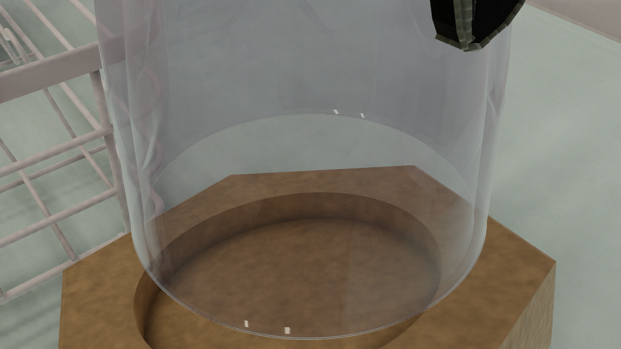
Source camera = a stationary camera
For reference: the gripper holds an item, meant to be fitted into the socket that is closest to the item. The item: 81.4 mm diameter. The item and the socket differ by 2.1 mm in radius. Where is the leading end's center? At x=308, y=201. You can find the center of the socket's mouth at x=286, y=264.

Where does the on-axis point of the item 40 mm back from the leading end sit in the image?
x=307, y=42
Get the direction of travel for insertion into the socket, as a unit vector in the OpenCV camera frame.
[0.14, 0.89, 0.43]
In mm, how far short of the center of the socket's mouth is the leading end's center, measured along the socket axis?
26.8 mm
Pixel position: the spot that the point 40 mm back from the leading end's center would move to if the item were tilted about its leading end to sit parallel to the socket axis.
x=282, y=33
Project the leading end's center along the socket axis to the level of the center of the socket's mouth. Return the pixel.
x=323, y=292
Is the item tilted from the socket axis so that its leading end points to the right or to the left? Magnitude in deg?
left, 6 degrees
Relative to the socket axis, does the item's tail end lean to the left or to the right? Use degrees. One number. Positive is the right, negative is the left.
6
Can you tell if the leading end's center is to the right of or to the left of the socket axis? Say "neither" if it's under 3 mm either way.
right
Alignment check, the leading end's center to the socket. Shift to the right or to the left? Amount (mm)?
left, 8.4 mm
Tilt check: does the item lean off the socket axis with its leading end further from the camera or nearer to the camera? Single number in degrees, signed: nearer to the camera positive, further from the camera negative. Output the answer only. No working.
-12
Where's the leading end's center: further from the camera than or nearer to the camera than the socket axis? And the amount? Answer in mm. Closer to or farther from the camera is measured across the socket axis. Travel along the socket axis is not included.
nearer, 15.5 mm
